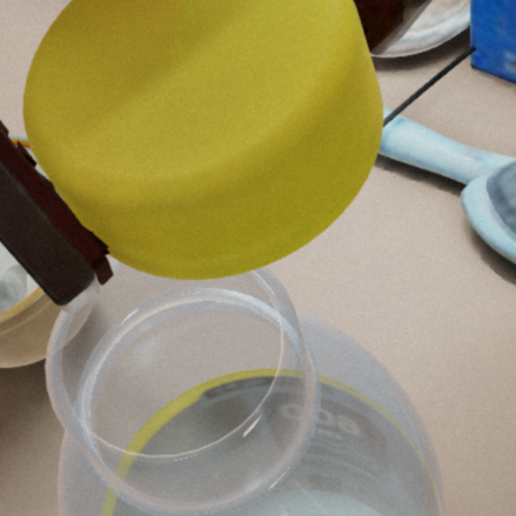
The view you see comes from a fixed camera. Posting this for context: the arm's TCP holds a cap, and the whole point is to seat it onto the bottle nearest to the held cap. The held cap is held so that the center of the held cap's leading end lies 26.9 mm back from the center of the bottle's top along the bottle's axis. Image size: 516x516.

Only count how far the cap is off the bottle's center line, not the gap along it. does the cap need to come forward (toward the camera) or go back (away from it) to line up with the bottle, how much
forward, 9.1 mm
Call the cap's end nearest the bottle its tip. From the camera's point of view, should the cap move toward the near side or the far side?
Toward the near side.
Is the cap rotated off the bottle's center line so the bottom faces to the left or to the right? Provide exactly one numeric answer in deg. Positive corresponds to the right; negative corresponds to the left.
4.9
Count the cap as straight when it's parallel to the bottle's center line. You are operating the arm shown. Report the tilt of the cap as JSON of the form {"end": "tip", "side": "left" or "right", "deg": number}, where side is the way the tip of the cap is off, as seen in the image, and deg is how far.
{"end": "tip", "side": "right", "deg": 4.9}
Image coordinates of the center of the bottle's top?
x=168, y=347
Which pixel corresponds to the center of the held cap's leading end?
x=218, y=139
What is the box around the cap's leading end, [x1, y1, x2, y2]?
[70, 15, 385, 282]
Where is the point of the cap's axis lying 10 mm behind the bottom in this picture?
x=194, y=89
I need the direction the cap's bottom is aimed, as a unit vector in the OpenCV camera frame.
[0.37, 0.51, 0.78]
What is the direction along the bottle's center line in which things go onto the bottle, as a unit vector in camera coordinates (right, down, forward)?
[0.29, 0.55, 0.79]
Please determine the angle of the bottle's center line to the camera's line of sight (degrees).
30.4
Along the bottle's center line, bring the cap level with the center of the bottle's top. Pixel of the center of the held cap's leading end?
x=255, y=252
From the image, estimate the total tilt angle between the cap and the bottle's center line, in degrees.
4.9
